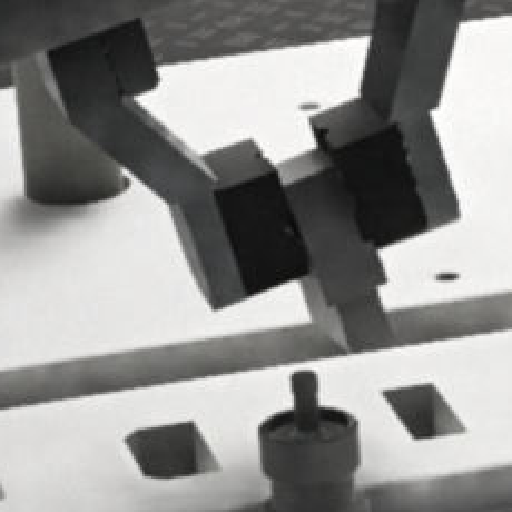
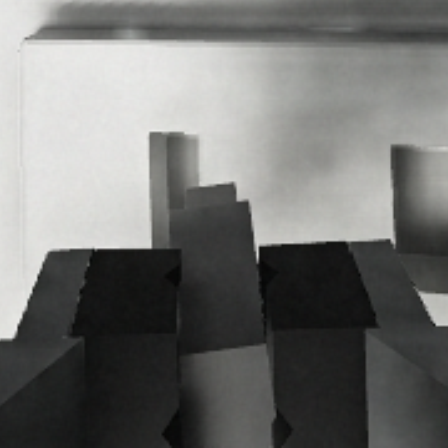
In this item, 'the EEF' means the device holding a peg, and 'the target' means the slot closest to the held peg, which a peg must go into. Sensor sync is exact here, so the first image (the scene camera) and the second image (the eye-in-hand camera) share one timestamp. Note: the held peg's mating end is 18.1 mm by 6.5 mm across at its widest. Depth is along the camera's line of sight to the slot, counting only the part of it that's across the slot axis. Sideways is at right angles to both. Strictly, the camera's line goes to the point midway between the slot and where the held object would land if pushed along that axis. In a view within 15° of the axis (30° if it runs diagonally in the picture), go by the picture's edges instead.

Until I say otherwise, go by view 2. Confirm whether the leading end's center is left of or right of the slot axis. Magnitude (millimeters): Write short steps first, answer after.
Leading end at (219, 256), slot at (175, 202)
Gap along the axis ≈ 14.1 mm
Pushed straight in, it lands at (237, 208)
Its miss has a component of 58.9 px right
Scale that way ≈ 6.9 px/mm
Offset = 58.9 / 6.9 = 8.5 mm
Final answer: Right, 8.5 mm

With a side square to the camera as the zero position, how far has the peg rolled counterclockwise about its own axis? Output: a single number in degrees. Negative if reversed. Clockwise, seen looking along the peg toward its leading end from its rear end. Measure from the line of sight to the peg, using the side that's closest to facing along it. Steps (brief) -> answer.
Across its leading end, its midline runs from (194, 259) to (244, 252)
Square to the camera, that would run from (194, 257) to (244, 255)
So it's rolled about 5° counterclockwise
Final answer: 5

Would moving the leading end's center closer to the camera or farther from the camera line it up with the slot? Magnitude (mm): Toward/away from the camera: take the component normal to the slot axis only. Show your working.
View 2: leading end at (219, 256), slot at (175, 202)
View 1: leading end at (351, 328), slot at (423, 410)
Let g be the gap along the axis, d the offset away from view 2's camera, and s the offset to the right in view 2
s ≈ 8.5 mm
In view 2 it looks 2.1 mm out along the axis: 0.46 g + 0.89 d - 0.07 s = 2.1
In view 1 it looks 12.4 mm out along the axis: 0.93 g + 0.36 d + 0.1 s = 12.4
Solving: g = 14.1 mm, d = -4.2 mm
Final answer: Farther, 4.2 mm

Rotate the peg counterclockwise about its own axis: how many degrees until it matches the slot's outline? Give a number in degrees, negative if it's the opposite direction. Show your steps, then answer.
Across its leading end, its midline runs from (194, 259) to (244, 252)
Matched to the slot, that would run from (194, 257) to (244, 255)
So it's rolled about 6° counterclockwise
Final answer: -6

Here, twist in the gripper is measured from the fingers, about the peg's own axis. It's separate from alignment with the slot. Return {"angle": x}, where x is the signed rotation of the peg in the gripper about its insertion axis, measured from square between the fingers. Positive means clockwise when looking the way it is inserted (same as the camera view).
{"angle": -6}
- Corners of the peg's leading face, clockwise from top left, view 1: (311, 319), (351, 303), (393, 337), (351, 355)
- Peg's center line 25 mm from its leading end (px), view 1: (301, 171)
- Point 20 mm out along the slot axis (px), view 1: (414, 280)
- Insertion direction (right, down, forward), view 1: [0.08, 0.93, 0.36]
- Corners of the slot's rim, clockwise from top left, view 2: (148, 131), (198, 134), (203, 275), (152, 271)
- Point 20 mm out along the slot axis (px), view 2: (134, 272)
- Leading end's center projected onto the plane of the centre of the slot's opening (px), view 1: (358, 420)

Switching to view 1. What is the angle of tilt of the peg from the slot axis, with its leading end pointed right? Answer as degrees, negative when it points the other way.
12

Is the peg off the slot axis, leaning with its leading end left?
No
